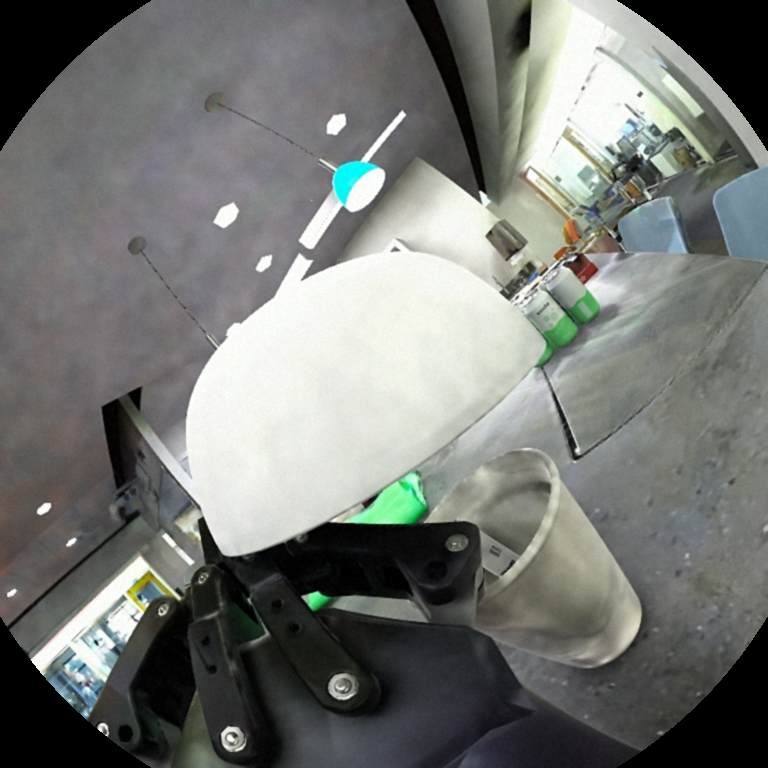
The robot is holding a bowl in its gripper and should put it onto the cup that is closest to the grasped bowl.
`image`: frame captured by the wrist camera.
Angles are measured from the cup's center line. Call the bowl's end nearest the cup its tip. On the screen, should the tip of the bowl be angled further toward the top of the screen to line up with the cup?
Yes

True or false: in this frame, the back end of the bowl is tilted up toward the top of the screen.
True

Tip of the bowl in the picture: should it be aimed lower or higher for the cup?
higher

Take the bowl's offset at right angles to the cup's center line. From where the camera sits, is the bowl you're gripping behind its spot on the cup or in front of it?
Behind

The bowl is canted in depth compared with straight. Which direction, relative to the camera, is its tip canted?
Toward the camera
